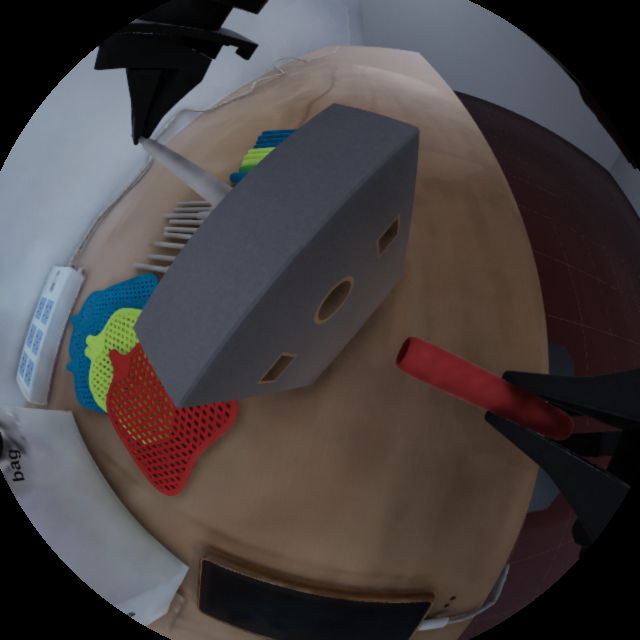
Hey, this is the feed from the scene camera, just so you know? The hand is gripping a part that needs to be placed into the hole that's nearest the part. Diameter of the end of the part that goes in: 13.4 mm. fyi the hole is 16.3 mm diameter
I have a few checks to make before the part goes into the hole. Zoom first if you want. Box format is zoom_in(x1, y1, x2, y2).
zoom_in(260, 240, 540, 520)
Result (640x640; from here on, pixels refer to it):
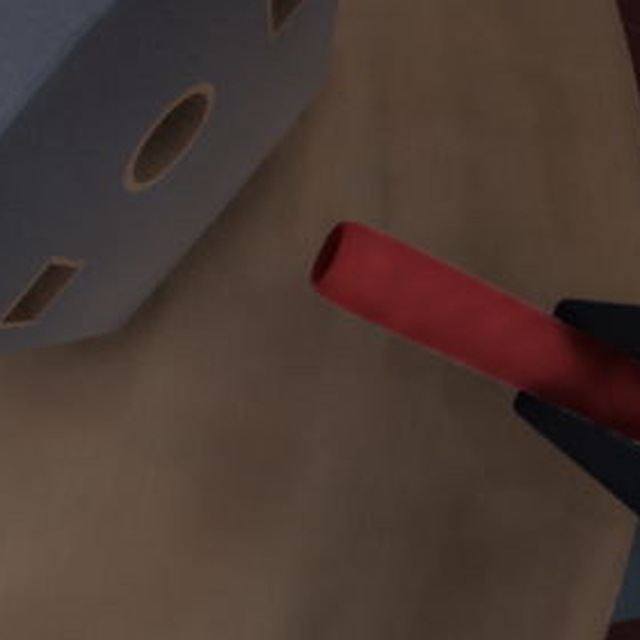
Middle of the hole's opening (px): (171, 139)
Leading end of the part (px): (326, 254)
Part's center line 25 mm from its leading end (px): (460, 317)
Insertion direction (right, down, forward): [-0.72, -0.61, 0.31]
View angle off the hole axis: 71.6°
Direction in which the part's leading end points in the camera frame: [-0.90, -0.42, 0.13]
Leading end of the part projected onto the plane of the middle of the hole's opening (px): (185, 140)
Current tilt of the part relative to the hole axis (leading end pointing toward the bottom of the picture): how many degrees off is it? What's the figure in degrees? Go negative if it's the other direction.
14.0
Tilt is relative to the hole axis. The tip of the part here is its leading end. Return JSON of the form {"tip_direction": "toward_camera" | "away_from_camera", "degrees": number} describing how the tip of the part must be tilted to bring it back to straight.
{"tip_direction": "away_from_camera", "degrees": 12.5}
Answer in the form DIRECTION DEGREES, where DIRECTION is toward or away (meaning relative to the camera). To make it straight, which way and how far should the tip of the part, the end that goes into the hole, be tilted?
away 12.5
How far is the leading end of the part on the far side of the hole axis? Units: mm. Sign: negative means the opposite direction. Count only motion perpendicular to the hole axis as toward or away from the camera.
6.0
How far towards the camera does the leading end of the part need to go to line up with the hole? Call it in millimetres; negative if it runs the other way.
6.0
